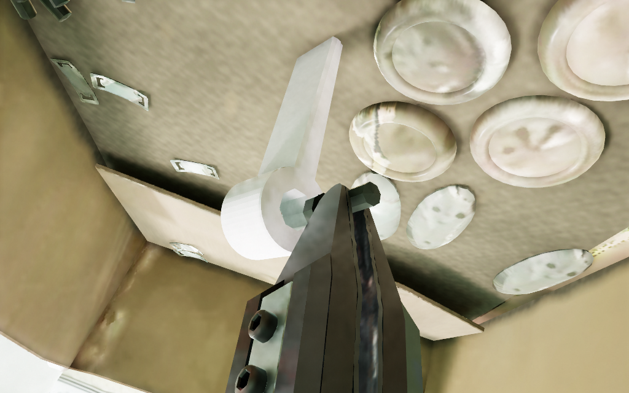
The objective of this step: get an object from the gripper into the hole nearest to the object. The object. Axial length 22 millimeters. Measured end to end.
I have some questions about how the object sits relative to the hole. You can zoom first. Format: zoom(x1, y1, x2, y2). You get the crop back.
zoom(210, 110, 400, 300)
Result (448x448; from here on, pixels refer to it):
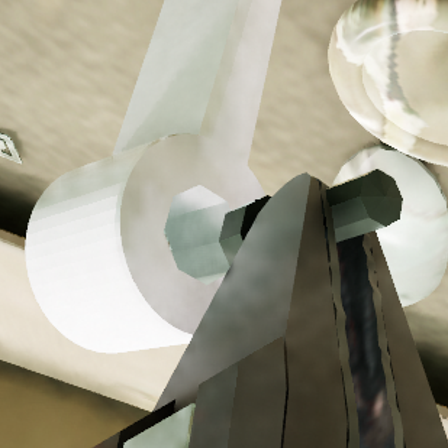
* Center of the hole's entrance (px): [203, 234]
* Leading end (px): [251, 242]
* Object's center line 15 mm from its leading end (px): [338, 212]
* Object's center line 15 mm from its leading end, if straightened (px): [349, 219]

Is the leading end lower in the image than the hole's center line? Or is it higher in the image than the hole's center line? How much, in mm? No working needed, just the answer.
2 mm lower

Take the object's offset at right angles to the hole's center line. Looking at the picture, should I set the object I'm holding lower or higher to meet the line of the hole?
higher

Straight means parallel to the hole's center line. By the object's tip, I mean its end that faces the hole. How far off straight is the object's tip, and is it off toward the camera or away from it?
5°, away from the camera

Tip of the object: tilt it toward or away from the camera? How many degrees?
Toward, 5°

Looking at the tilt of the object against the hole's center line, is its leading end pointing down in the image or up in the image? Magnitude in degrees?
4° down

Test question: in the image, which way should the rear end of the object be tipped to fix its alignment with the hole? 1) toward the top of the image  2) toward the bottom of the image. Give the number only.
2
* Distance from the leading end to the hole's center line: 2 mm
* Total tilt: 6°
